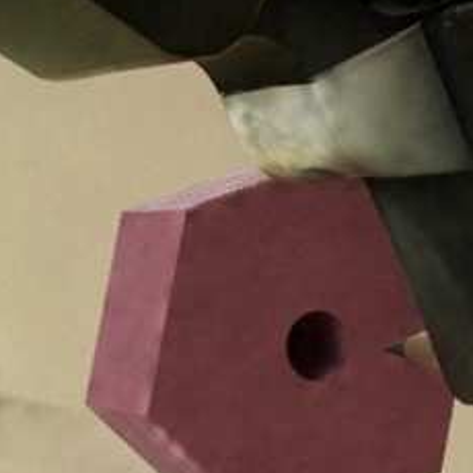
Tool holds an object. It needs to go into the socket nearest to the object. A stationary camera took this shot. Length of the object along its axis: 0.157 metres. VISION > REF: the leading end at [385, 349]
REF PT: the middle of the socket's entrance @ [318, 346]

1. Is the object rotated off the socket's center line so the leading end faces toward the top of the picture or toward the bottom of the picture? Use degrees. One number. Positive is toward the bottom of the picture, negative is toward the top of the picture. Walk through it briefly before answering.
Leading end at [385, 349]
10 mm back along its center line: [433, 347]
If it were straight, that would be at [435, 354]
The difference has a component of 6.6 px toward the top of the picture
At about 9.54 px/mm, that's 6.6 / 9.54 = 0.7 mm
Its rear end leans asin(0.7 / 10) = 4° that way, so its leading end points toward the bottom of the picture
So: 4
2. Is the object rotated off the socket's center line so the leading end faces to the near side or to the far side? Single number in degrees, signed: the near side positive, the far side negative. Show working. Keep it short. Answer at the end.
If it were straight, the object would be seen about 31° from end-on
It's seen about 30° from end-on
Its rear end leans 31 - 30 = 1° to the near side, so its leading end points to the far side
So: -1
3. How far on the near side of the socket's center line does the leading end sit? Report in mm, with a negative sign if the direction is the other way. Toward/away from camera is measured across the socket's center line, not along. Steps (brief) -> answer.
Leading end at [385, 349], socket at [318, 346]
Gap along the axis ≈ 15.6 mm
Pushed straight in, it lands at [315, 343]
Its miss has a component of 2.7 px to the near side
Scale that way ≈ 7.52 px/mm
Offset = 2.7 / 7.52 = 0.4 mm
So: 0.4
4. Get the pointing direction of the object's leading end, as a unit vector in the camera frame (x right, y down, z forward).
[-0.43, 0.03, 0.90]
